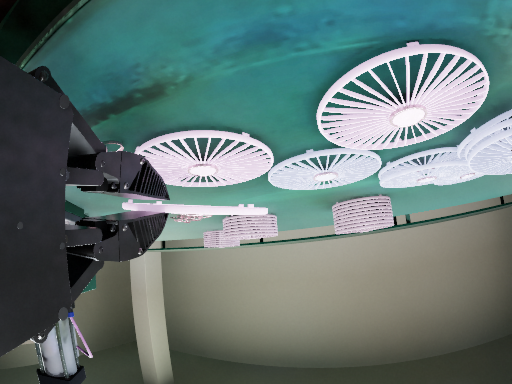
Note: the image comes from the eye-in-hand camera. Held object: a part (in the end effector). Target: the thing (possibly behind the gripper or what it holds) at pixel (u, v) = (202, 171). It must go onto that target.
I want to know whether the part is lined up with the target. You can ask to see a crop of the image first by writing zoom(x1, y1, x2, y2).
zoom(90, 100, 260, 270)
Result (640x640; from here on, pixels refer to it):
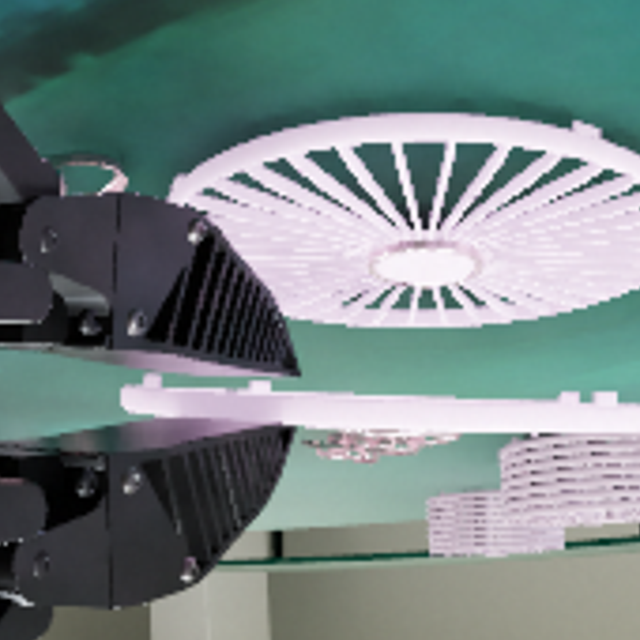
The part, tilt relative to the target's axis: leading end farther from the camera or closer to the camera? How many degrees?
12 degrees closer
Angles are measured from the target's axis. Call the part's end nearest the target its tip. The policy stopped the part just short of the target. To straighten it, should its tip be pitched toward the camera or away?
Its tip should be pitched away from the camera.
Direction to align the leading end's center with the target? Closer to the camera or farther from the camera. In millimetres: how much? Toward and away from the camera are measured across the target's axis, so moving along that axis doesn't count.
Hard to tell from this view: probably between 6.0 mm closer and 7.0 mm farther. A closer look or another angle would help.
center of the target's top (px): (424, 270)
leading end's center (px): (396, 386)
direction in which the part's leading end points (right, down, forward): [0.03, -1.00, 0.06]
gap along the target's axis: 30.6 mm
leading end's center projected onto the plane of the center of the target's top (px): (395, 273)
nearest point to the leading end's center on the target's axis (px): (426, 383)
